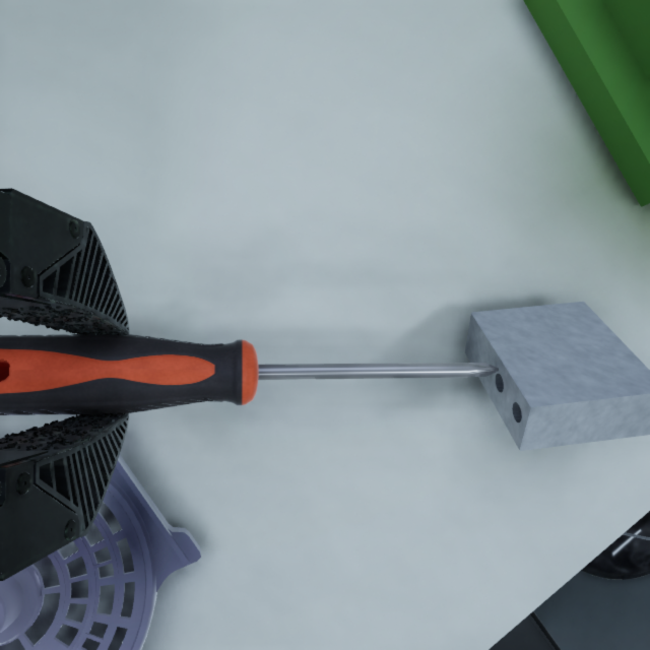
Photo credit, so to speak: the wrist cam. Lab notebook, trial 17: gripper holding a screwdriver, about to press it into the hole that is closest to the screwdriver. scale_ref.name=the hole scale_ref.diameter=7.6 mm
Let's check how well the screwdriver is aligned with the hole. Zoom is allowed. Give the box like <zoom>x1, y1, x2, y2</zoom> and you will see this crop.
<zoom>420, 310, 530, 420</zoom>
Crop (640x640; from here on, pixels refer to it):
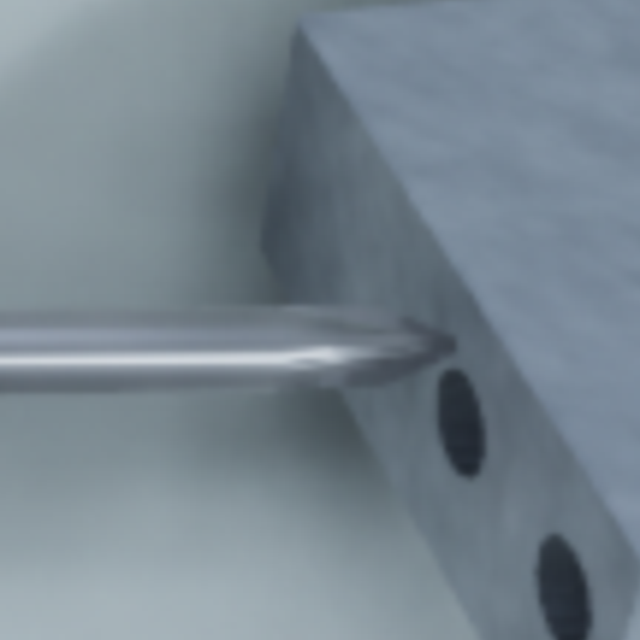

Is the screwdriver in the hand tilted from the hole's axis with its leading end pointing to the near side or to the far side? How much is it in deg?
far side, 4.2°

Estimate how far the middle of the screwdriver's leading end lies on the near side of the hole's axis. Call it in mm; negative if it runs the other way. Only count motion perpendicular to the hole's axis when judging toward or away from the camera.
2.3

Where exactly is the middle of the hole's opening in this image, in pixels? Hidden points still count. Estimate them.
(460, 423)

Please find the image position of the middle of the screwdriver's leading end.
(452, 345)

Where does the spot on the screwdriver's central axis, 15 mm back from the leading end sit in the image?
(237, 347)

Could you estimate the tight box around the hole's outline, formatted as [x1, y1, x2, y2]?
[437, 367, 484, 479]

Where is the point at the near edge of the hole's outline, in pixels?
(483, 421)

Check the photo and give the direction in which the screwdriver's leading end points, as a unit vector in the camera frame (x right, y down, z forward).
[0.99, 0.00, 0.16]

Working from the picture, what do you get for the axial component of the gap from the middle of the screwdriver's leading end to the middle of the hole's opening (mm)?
0.7 mm

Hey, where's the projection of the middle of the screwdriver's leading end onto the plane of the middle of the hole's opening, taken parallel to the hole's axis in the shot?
(462, 344)

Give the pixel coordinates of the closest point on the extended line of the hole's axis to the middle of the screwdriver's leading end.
(450, 424)

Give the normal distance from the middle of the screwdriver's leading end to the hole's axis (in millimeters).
5.7 mm
